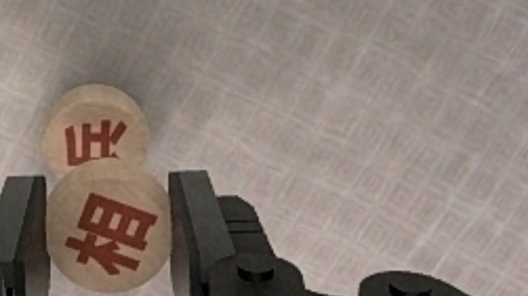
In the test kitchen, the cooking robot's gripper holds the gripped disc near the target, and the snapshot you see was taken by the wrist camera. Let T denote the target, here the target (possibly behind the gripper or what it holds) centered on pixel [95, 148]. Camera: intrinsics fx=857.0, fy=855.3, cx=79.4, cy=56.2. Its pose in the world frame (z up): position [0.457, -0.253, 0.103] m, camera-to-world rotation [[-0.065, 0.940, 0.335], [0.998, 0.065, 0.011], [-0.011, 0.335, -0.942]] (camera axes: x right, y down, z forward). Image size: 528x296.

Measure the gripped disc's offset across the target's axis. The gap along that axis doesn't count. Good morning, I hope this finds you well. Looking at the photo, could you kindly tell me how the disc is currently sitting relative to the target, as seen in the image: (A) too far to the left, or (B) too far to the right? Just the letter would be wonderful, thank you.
B

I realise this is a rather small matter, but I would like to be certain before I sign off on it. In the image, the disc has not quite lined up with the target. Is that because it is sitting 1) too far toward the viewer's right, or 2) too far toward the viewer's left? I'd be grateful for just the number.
1

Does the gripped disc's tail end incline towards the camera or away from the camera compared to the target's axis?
towards

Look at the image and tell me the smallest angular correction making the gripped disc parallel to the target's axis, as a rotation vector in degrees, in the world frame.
[-1, 7, 0]

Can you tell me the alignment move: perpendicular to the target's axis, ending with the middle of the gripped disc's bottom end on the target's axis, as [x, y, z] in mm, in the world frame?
[0.2, -2.4, 0.0]

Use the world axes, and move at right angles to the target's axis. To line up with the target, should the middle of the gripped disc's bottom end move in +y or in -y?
-y
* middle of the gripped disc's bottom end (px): [109, 213]
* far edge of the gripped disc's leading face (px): [110, 269]
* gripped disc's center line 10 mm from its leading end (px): [109, 235]
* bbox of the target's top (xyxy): [43, 100, 146, 194]
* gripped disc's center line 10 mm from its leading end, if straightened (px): [110, 241]
